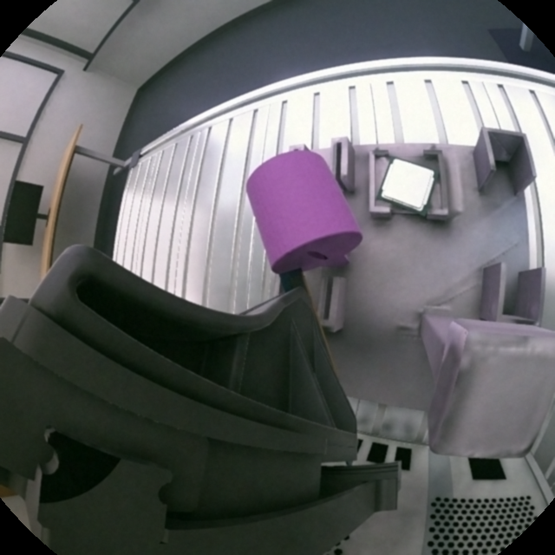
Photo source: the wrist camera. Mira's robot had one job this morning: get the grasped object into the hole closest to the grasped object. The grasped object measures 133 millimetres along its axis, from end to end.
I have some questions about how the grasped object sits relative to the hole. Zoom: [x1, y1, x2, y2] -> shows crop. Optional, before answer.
[210, 190, 350, 330]
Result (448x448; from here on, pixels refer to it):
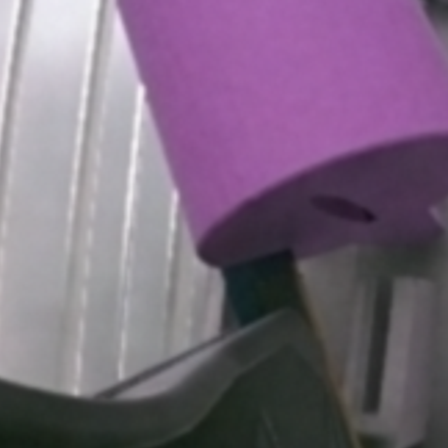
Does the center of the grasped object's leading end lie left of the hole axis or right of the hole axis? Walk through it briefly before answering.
Leading end at (258, 257), hole at (346, 210)
Gap along the axis ≈ 3.9 mm
Pushed straight in, it lands at (251, 236)
Its miss has a component of 98.0 px left
Scale that way ≈ 5.73 px/mm
Offset = 98.0 / 5.73 = 17.1 mm
Answer: left
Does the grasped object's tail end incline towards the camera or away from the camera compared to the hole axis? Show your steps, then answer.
If it were straight, the grasped object would be seen about 76° from end-on
It's seen about 89° from end-on
Its tail end leans 89 - 76 = 13° away from the camera, so its leading end points towards the camera
Answer: away
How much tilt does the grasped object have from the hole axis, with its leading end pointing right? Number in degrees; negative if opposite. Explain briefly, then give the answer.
Leading end at (258, 257)
10 mm back along its center line: (278, 312)
If it were straight, that would be at (277, 311)
The difference has a component of 0.0 px left
At about 5.9 px/mm, that's 0.0 / 5.9 = 0.0 mm
Its tail end leans asin(0.0 / 10) = 0° that way
Answer: 0
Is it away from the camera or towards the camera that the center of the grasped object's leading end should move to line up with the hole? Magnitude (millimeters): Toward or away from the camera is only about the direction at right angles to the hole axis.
away, 5.1 mm
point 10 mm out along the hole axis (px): (365, 262)
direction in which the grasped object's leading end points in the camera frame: [-0.34, -0.94, 0.02]
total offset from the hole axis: 17.8 mm
